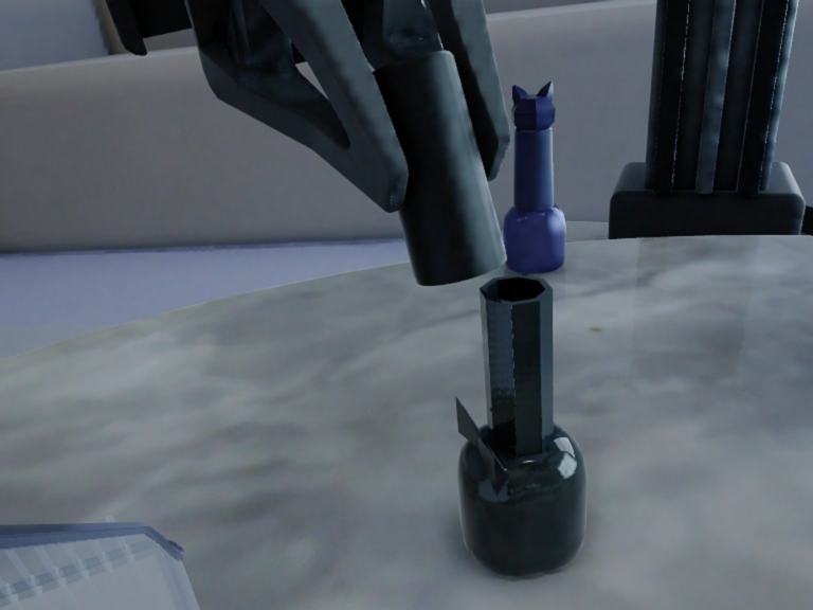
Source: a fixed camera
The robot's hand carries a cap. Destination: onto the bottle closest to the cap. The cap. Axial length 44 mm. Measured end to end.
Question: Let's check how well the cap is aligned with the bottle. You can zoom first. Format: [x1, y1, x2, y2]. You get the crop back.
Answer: [300, 20, 630, 350]
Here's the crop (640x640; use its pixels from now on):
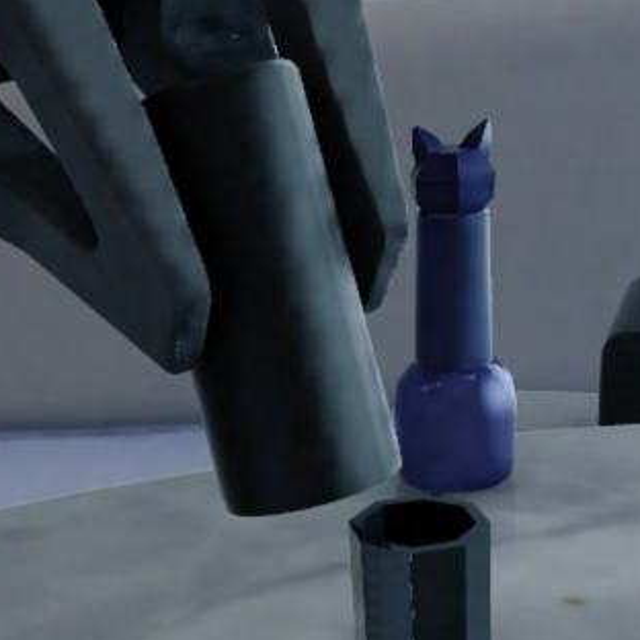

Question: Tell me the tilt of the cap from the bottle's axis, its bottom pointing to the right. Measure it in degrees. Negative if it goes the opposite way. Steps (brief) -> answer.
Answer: Bottom at (312, 485)
30 mm back along its center line: (244, 220)
If it were straight, that would be at (294, 215)
The difference has a component of 54.1 px to the left
At about 9.54 px/mm, that's 54.1 / 9.54 = 5.7 mm
Its rear end leans asin(5.7 / 30) = 11° that way, so its bottom points to the right
Answer: +11

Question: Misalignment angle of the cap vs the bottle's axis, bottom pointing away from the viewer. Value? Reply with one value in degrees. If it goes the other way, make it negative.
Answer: -10
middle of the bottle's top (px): (418, 521)
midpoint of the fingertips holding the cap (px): (291, 309)
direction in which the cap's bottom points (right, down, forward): [0.27, 0.93, 0.25]
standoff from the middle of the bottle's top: 5.1 mm
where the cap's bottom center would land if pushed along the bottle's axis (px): (315, 526)
